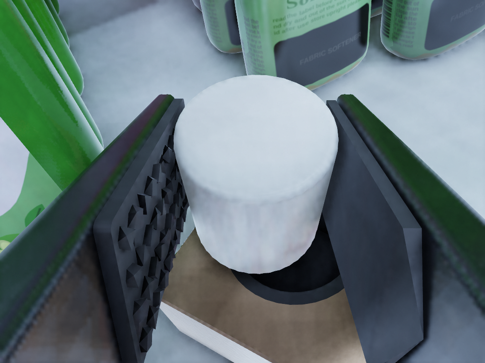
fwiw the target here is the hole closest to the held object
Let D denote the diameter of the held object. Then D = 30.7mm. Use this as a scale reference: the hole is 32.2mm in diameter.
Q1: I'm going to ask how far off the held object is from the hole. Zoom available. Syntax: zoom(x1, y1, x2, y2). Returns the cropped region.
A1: zoom(130, 70, 420, 360)
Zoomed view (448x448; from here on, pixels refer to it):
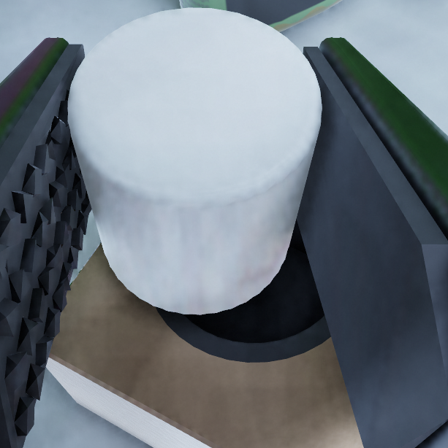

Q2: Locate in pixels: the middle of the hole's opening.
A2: [252, 256]

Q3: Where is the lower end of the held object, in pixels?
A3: [195, 226]

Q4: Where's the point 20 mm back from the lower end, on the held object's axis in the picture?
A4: [194, 157]

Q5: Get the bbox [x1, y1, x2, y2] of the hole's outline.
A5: [163, 184, 347, 342]

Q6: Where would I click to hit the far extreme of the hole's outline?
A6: [237, 186]

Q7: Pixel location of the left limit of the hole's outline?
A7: [163, 272]

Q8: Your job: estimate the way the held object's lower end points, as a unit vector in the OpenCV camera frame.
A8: [0.04, 0.55, 0.84]

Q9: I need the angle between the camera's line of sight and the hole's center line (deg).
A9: 32

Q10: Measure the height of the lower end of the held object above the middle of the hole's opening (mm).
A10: 11

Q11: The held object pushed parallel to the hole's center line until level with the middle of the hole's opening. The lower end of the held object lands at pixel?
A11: [204, 261]

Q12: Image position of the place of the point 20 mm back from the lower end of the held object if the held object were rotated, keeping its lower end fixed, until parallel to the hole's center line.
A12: [174, 145]

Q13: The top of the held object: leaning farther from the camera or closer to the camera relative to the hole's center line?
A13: Closer

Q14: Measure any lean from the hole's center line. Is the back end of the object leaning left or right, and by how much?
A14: Right, 7°

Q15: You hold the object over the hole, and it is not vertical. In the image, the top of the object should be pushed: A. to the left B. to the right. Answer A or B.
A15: A
